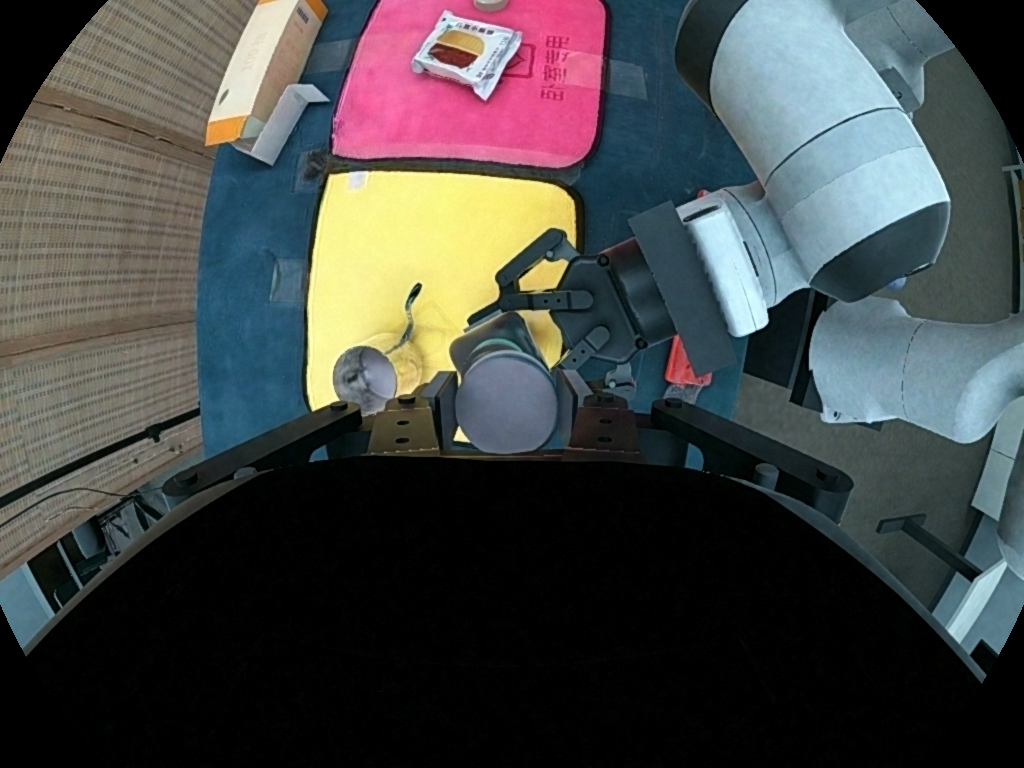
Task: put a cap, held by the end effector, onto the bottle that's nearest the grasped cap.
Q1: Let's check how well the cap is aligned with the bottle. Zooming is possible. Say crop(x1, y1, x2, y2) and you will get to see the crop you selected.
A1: crop(400, 300, 590, 490)
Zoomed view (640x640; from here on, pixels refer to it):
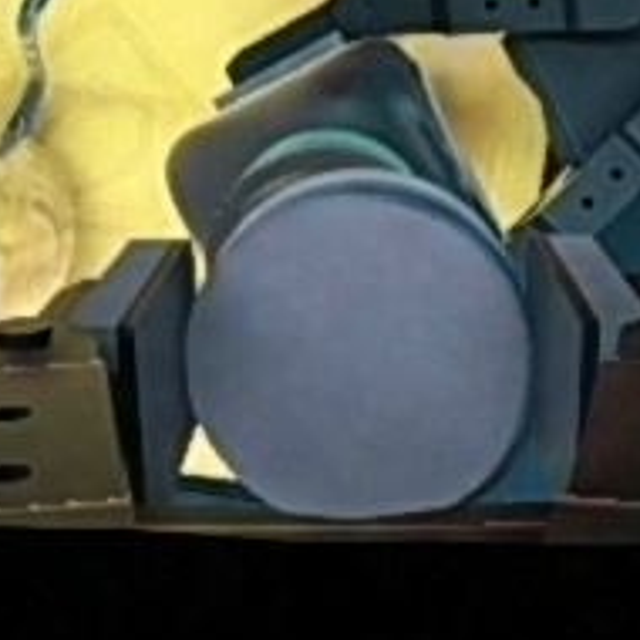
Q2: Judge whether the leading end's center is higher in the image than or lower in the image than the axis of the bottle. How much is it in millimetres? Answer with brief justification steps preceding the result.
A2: Leading end at (362, 326), bottle at (315, 293)
Gap along the axis ≈ 27.9 mm
Pushed straight on, it lands at (366, 280)
Its miss has a component of 12.5 px toward the top of the picture
Scale that way ≈ 6.78 px/mm
Offset = 12.5 / 6.78 = 1.8 mm
So: higher, 1.8 mm
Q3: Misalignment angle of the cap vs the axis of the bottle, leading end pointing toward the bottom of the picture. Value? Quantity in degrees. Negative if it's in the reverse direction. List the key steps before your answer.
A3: Leading end at (362, 326)
20 mm back along its center line: (360, 366)
If it were straight, that would be at (358, 371)
The difference has a component of 4.7 px toward the top of the picture
At about 8.92 px/mm, that's 4.7 / 8.92 = 0.5 mm
Its back end leans asin(0.5 / 20) = 1° that way, so its leading end points toward the bottom of the picture
So: 1
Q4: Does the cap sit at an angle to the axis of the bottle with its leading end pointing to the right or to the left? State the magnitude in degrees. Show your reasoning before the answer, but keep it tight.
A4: Leading end at (362, 326)
20 mm back along its center line: (360, 366)
If it were straight, that would be at (358, 371)
The difference has a component of 1.9 px to the right
At about 9.27 px/mm, that's 1.9 / 9.27 = 0.2 mm
Its back end leans asin(0.2 / 20) = 1° that way, so its leading end points to the left
So: left, 1°
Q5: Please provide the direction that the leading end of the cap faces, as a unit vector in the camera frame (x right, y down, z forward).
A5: [0.00, -0.18, 0.98]
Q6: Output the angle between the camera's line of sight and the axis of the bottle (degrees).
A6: 13°
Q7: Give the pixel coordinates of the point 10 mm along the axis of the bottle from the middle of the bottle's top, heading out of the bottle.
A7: (311, 308)
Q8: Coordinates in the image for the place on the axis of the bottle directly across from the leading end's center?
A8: (303, 341)
